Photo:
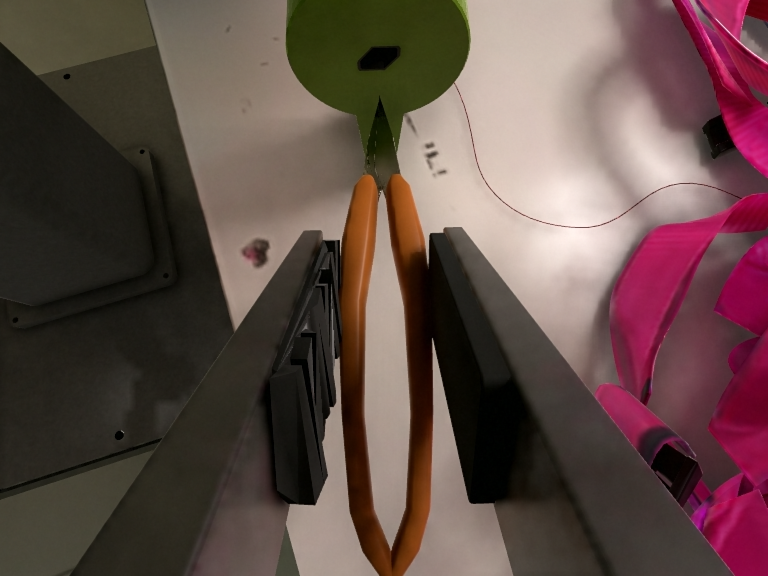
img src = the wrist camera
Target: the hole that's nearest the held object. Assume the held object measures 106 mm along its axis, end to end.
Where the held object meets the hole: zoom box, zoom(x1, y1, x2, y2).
zoom(260, 10, 480, 230)
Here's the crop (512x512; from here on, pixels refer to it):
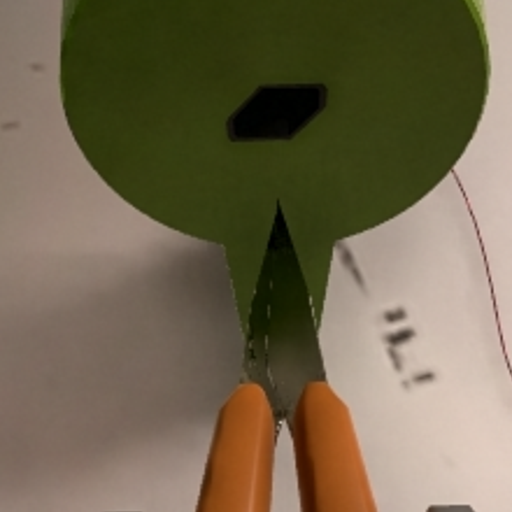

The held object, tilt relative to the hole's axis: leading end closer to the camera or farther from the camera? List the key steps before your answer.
Leading end at [277, 205]
30 mm back along its center line: [284, 430]
If it were straight, that would be at [286, 448]
The difference has a component of 15.5 px closer to the camera
At about 4.49 px/mm, that's 15.5 / 4.49 = 3.5 mm
Its tail end leans asin(3.5 / 30) = 7° that way, so its leading end points farther from the camera
Answer: farther

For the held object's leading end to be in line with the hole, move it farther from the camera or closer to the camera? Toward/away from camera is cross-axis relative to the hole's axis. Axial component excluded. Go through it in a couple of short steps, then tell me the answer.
Leading end at [277, 205], hole at [275, 113]
Gap along the axis ≈ 4.8 mm
Pushed straight in, it lands at [276, 169]
Its miss has a component of 56.1 px farther from the camera
Scale that way ≈ 6.91 px/mm
Offset = 56.1 / 6.91 = 8.1 mm
Answer: closer
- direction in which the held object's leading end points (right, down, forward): [-0.03, -0.93, 0.37]
